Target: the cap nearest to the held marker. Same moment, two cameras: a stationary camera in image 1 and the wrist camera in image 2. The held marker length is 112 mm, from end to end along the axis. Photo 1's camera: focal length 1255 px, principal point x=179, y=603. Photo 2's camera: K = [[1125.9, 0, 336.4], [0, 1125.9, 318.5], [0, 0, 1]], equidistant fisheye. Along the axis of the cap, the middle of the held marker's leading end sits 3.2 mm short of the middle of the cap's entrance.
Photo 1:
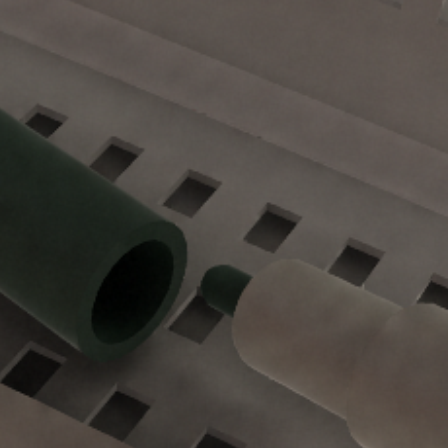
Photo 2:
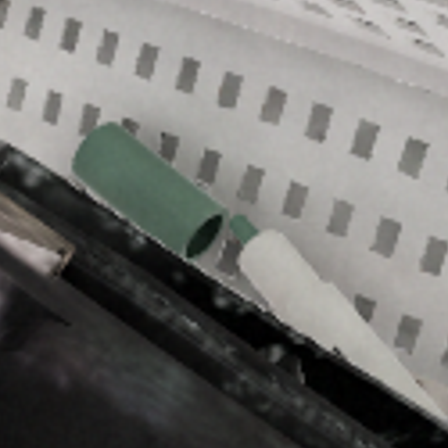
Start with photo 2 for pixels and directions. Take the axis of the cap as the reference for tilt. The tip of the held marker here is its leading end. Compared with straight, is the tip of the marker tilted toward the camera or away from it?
The tip is tilted 11° away from the camera.

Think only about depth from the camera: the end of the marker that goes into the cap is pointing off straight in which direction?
Away from the camera

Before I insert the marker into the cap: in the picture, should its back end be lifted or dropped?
Lifted

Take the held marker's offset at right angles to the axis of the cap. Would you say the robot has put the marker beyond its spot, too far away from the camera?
No

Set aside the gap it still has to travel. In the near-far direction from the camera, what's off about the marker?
It's too near the camera.
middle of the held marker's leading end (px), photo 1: x=210, y=280
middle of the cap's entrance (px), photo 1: x=133, y=293
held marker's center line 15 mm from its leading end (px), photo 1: x=327, y=340
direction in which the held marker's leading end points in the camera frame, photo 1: [-0.63, -0.48, 0.61]
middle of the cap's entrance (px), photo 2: x=204, y=236
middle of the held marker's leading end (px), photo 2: x=234, y=218
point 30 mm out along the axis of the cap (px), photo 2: x=326, y=333
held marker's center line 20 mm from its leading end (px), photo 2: x=296, y=293
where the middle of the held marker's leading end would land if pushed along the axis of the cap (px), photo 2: x=221, y=208
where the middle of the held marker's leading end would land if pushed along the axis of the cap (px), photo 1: x=184, y=263

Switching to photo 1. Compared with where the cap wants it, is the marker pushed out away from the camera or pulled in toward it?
Pushed out

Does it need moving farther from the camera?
No.
